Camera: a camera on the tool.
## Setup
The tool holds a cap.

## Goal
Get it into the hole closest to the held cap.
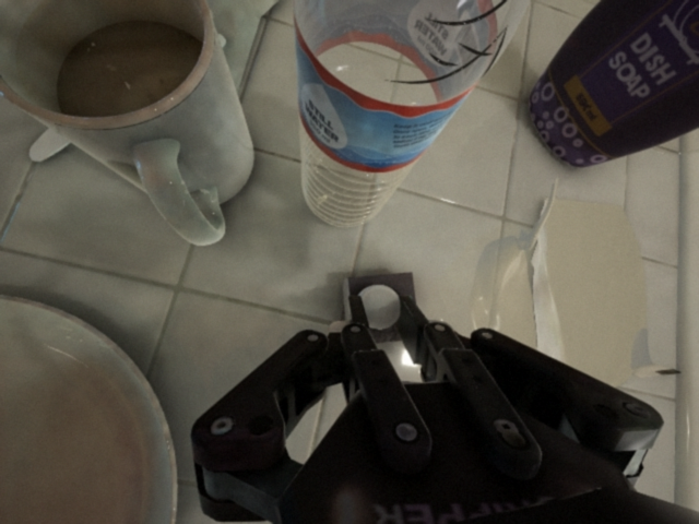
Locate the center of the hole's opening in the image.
x=382, y=306

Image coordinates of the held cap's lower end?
x=375, y=306

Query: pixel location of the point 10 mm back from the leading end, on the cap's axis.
x=379, y=306

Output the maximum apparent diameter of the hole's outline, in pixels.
44 px

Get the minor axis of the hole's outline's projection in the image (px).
42 px

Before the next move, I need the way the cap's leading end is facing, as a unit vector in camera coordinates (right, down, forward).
[-0.11, 0.14, 0.98]

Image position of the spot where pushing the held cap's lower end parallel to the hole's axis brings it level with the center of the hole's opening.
x=374, y=306

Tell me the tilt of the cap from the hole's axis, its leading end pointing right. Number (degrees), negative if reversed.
2

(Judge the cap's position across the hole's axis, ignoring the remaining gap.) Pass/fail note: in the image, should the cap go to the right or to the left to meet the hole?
To the right

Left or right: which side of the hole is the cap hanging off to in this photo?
left
